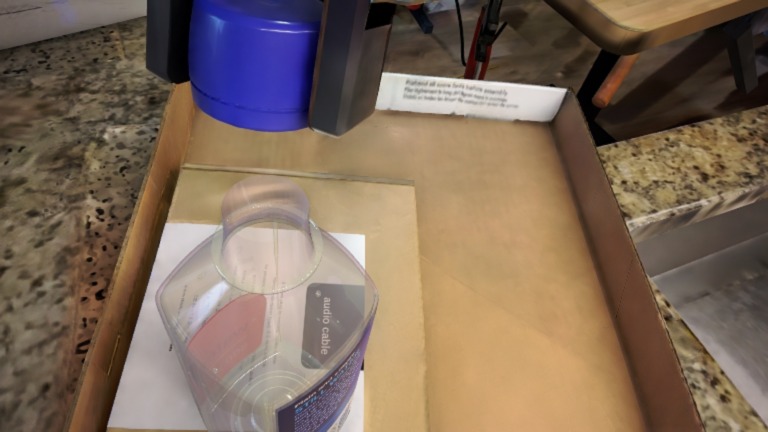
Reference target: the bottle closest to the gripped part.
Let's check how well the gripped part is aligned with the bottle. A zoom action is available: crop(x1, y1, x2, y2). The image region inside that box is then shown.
crop(90, 0, 420, 330)
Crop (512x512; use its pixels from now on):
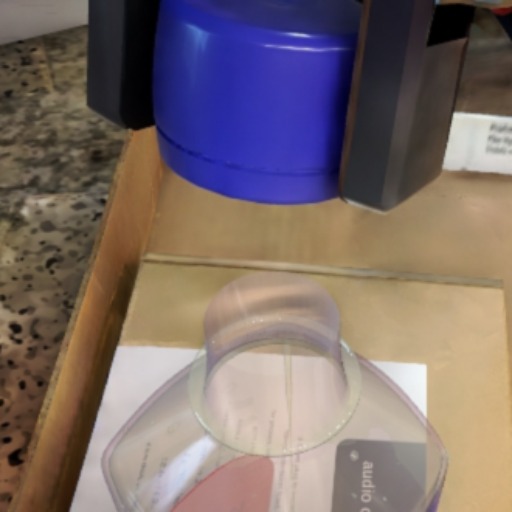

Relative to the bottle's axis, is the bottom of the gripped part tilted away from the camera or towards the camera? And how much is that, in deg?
towards, 17°

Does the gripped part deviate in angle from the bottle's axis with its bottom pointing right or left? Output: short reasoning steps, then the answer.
Bottom at (268,159)
20 mm back along its center line: (278,16)
If it were straight, that would be at (261,36)
The difference has a component of 17.8 px right
At about 8.03 px/mm, that's 17.8 / 8.03 = 2.2 mm
Its top leans asin(2.2 / 20) = 6° that way, so its bottom points left
=> left

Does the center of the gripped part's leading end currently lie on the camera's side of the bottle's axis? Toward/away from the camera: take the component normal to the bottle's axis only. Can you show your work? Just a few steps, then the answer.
Bottom at (268,159), bottle at (272,320)
Gap along the axis ≈ 32.8 mm
Pushed straight on, it lands at (275,304)
Its miss has a component of 15.6 px away from the camera
Scale that way ≈ 4.52 px/mm
Offset = 15.6 / 4.52 = 3.5 mm
=> no

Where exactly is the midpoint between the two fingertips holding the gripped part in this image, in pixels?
(273,154)

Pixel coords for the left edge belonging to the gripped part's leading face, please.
(157,149)

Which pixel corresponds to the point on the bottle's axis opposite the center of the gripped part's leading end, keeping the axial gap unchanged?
(264,175)

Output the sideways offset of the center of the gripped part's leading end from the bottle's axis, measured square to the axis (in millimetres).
3.5 mm
